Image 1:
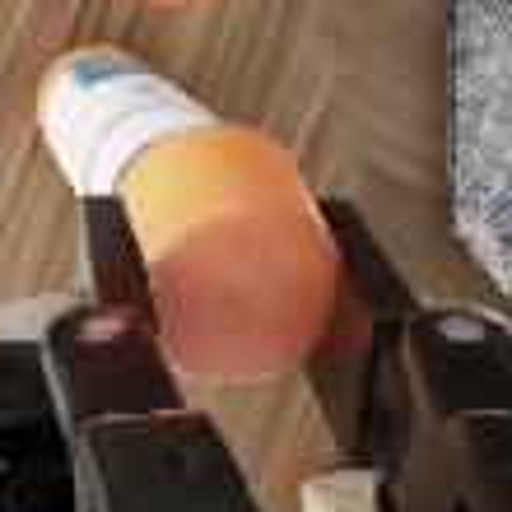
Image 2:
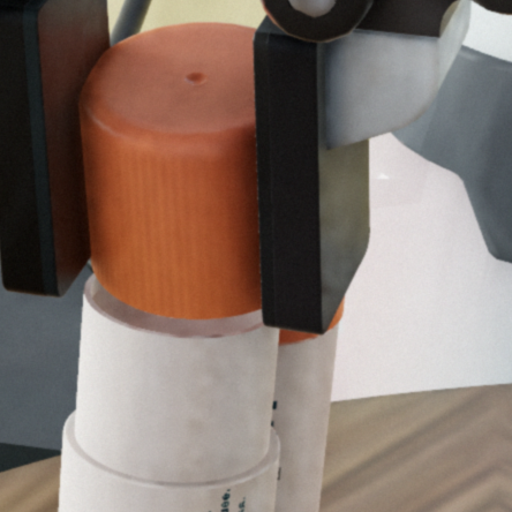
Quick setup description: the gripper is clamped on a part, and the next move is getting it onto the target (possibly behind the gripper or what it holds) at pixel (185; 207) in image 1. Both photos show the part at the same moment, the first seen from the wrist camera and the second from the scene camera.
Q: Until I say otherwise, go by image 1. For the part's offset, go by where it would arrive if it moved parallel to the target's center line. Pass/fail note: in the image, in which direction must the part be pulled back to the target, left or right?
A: Left
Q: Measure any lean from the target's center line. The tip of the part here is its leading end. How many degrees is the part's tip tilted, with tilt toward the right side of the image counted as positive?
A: 3°
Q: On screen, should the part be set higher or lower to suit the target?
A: lower
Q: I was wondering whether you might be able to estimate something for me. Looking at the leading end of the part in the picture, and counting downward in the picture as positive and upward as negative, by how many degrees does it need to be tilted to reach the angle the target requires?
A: +14°
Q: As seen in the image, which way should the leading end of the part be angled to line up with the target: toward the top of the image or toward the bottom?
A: bottom
